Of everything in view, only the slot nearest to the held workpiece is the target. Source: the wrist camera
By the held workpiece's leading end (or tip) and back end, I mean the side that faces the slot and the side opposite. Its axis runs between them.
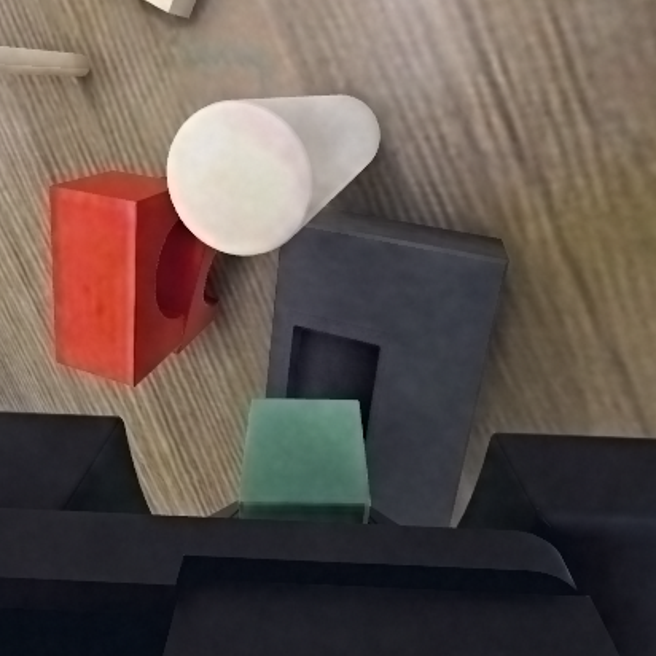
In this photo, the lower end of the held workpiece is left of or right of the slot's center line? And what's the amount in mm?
0.5 mm left
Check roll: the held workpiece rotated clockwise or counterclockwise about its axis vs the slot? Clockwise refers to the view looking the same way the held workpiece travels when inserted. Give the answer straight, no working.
Counterclockwise
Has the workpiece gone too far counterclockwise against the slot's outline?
Yes
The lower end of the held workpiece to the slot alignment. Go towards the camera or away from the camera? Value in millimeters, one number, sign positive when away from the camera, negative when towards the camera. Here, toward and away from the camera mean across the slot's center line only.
1.4
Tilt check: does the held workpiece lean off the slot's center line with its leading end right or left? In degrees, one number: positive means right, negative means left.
-19
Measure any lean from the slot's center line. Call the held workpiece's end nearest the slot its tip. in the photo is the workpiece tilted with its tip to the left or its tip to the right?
left
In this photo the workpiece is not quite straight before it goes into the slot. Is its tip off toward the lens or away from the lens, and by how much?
Toward the lens, 9°
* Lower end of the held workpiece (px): (303, 467)
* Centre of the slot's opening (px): (325, 411)
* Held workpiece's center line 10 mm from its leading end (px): (302, 501)
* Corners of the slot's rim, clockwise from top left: (293, 324), (380, 345), (356, 494), (277, 468)
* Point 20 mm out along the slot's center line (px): (311, 450)
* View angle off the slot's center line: 39 degrees
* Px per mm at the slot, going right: 2.8
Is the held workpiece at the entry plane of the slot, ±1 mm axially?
No
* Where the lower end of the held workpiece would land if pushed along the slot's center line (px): (325, 407)
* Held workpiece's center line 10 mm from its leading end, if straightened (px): (293, 494)
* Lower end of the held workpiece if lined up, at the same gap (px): (303, 471)
